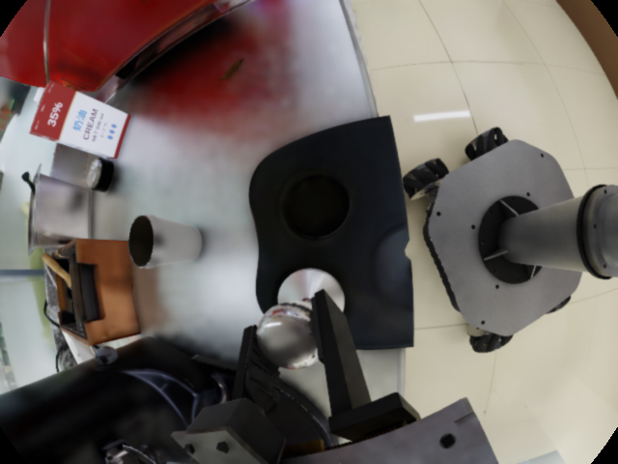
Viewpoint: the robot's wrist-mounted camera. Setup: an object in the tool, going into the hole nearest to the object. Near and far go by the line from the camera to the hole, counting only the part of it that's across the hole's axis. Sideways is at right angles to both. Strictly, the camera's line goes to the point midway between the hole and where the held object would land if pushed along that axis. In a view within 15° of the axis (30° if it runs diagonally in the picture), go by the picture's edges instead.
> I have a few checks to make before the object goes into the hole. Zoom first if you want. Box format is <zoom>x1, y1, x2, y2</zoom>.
<zoom>200, 170, 420, 390</zoom>
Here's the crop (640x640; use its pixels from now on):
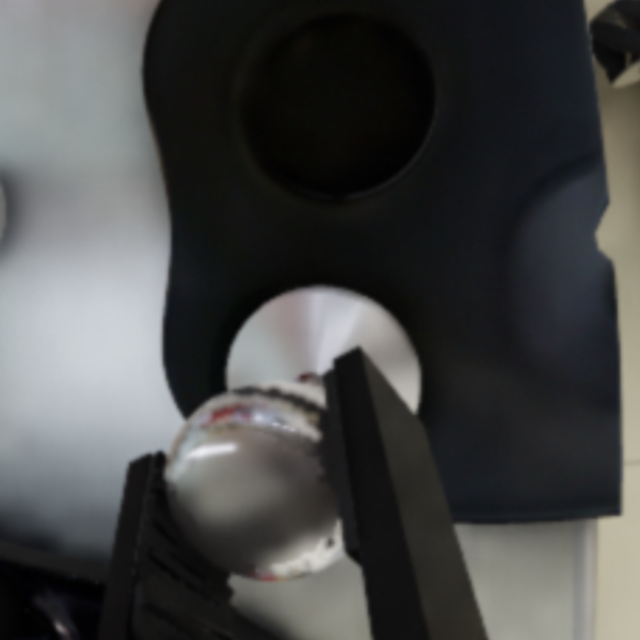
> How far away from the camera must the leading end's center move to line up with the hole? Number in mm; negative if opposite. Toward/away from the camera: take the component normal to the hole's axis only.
+10
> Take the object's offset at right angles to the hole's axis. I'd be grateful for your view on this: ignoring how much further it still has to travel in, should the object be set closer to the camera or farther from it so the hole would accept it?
farther
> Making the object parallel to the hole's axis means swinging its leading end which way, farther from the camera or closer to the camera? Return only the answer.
Closer
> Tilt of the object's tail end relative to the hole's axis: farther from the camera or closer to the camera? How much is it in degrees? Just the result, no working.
Closer, 5°
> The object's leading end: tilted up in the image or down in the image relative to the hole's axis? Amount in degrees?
Up, 10°
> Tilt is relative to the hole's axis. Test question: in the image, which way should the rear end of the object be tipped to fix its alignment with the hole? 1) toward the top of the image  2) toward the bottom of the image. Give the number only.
1
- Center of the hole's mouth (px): (304, 387)
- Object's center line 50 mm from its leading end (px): (289, 443)
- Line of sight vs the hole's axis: 24°
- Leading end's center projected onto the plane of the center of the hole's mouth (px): (332, 375)
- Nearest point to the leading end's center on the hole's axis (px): (295, 392)
